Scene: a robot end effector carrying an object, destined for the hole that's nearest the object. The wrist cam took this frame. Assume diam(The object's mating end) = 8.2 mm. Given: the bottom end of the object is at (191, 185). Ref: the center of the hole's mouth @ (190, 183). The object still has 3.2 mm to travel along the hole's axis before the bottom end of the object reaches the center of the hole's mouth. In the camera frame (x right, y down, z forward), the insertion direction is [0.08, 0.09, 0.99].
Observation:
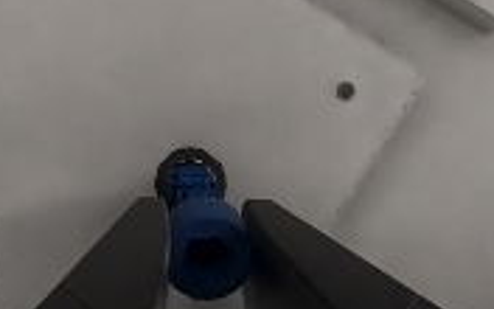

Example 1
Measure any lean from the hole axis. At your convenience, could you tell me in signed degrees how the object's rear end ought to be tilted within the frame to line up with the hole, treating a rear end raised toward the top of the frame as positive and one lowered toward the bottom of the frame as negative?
+21.1°
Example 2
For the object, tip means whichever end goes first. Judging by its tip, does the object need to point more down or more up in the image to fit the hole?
down
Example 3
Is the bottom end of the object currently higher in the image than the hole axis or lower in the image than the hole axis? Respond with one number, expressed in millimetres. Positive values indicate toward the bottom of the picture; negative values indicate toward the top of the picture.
0
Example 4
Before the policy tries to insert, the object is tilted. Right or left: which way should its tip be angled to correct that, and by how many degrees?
Right, 3.2 degrees
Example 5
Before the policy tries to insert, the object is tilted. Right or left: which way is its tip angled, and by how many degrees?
Left, 3.2 degrees
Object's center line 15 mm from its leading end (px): (199, 220)
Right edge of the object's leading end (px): (214, 184)
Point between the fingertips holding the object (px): (192, 231)
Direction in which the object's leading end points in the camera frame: [0.02, -0.27, 0.96]
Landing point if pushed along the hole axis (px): (190, 185)
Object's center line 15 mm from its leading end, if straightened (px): (193, 185)
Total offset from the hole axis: 0 mm
